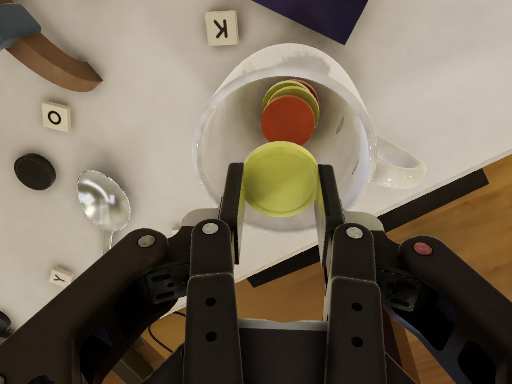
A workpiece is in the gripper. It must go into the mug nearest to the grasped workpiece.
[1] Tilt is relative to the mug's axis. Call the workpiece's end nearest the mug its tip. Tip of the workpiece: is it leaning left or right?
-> Left.

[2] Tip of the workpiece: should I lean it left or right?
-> Right.

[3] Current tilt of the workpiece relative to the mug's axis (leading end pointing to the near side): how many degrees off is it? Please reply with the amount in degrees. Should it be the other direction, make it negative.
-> 0

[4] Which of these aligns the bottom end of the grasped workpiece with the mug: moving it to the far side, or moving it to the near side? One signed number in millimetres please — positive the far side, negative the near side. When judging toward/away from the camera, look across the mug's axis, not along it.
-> -1

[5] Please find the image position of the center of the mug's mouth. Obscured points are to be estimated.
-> [282, 161]

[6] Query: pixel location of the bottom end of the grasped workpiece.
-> [280, 177]

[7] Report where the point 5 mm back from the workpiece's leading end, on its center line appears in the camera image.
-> [280, 183]

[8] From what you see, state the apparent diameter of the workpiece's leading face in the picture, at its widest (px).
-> 79

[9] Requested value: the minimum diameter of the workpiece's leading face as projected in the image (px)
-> 69

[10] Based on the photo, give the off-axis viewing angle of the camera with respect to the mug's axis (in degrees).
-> 25

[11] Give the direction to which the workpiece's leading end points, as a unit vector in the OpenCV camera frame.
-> [0.05, -0.50, 0.86]

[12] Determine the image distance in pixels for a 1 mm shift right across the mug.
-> 2.2

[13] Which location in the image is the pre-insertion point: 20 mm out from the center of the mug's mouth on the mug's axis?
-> [279, 183]

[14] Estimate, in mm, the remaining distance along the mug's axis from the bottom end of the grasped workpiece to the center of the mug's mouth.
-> 14 mm

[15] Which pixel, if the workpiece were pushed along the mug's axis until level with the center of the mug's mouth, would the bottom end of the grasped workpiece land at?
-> [281, 163]

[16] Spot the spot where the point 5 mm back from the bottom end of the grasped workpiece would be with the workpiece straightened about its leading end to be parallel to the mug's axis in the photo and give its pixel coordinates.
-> [279, 183]
